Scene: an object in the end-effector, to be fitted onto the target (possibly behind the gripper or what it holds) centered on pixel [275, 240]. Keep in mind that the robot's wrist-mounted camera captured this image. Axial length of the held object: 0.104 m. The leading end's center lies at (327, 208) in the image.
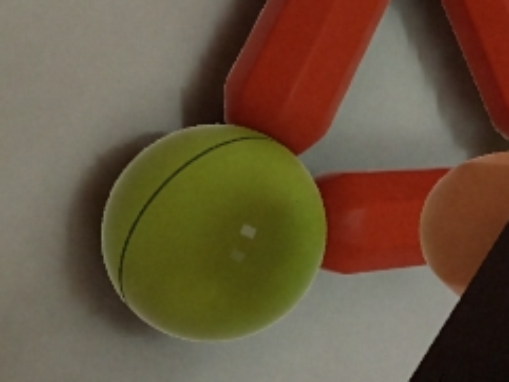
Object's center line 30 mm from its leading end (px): (477, 228)
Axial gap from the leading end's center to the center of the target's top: 1.63 cm
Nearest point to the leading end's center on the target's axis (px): (339, 250)
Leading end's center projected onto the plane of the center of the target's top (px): (263, 201)
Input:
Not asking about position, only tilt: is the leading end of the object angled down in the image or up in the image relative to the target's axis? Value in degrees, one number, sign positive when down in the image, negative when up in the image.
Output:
-1
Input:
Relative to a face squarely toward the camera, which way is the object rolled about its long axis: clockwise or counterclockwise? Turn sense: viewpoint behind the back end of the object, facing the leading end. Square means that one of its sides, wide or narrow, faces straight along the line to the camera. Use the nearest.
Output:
Counterclockwise
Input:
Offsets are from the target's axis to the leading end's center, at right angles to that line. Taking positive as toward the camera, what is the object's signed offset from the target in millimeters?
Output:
+3.0 mm
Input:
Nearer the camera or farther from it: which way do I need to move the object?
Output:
Farther from it.
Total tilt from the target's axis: 1°
